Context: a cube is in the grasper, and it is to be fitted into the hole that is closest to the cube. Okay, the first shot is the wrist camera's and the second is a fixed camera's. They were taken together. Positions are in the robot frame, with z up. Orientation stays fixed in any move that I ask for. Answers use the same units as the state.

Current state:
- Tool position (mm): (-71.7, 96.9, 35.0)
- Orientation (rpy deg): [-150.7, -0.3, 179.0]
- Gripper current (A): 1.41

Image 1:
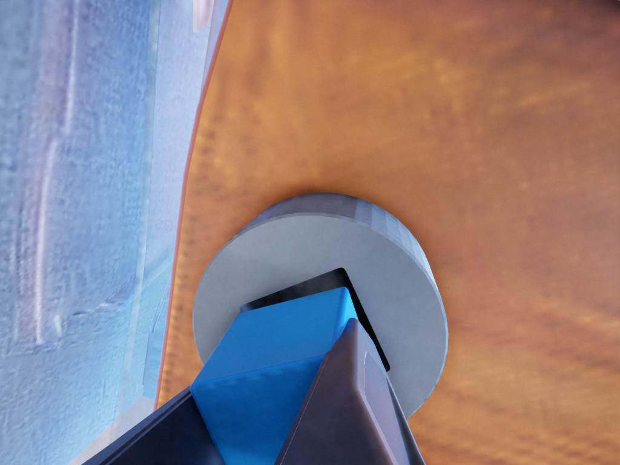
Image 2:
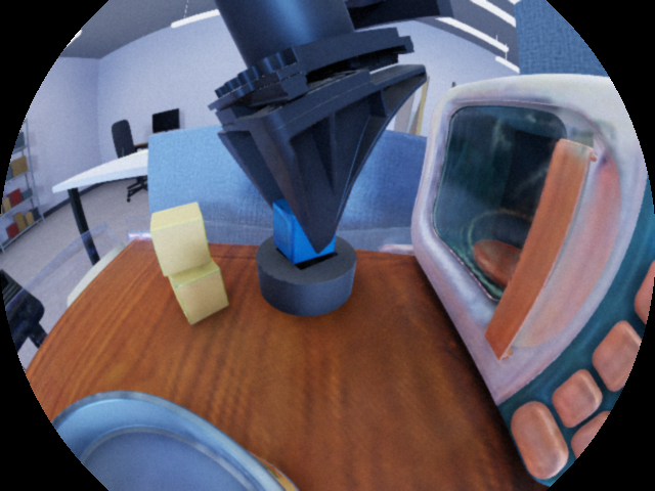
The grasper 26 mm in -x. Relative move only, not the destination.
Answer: (-26.0, 0.0, 0.0)
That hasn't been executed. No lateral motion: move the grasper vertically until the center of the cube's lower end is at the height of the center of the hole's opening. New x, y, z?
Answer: (-71.7, 96.9, 32.4)
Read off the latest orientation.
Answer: [-150.7, -0.3, 179.0]
